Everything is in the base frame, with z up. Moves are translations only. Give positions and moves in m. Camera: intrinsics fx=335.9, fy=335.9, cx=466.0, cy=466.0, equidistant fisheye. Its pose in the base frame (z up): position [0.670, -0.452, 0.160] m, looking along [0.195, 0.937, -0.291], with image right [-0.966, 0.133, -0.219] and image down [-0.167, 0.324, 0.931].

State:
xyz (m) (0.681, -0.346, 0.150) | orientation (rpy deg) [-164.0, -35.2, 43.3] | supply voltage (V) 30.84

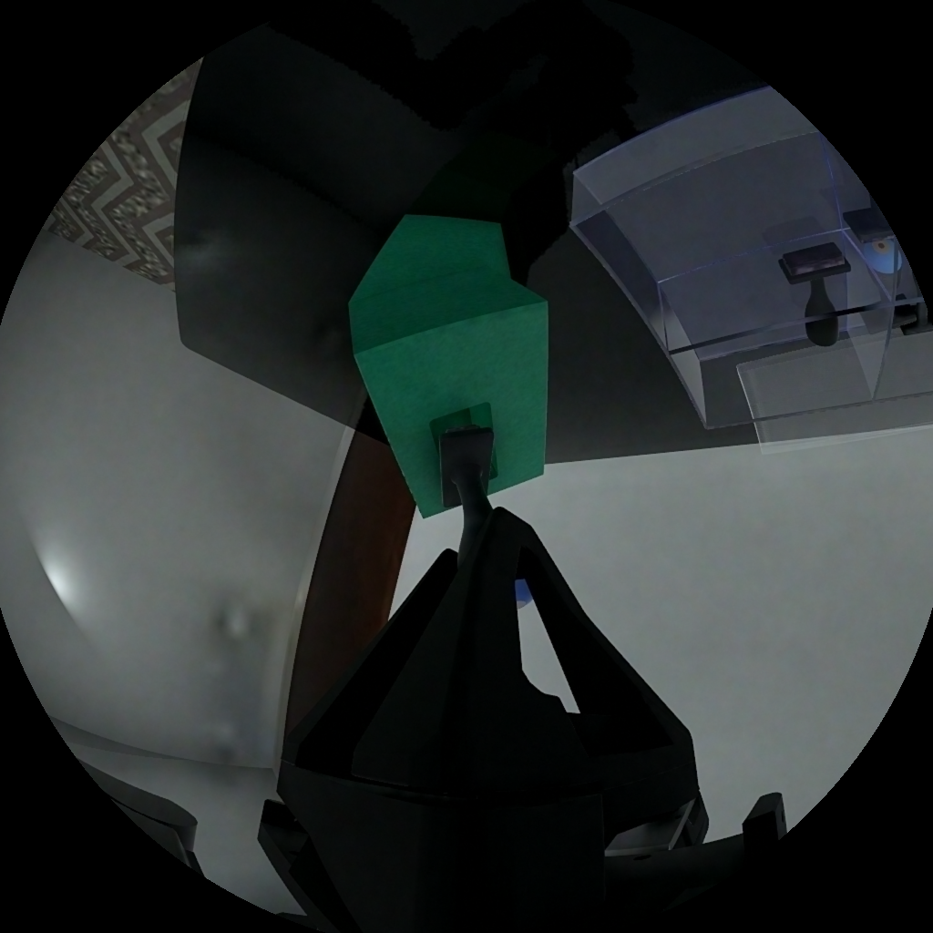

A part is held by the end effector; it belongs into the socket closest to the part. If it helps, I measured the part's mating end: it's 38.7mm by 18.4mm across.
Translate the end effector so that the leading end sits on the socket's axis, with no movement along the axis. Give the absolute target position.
(0.678, -0.345, 0.148)
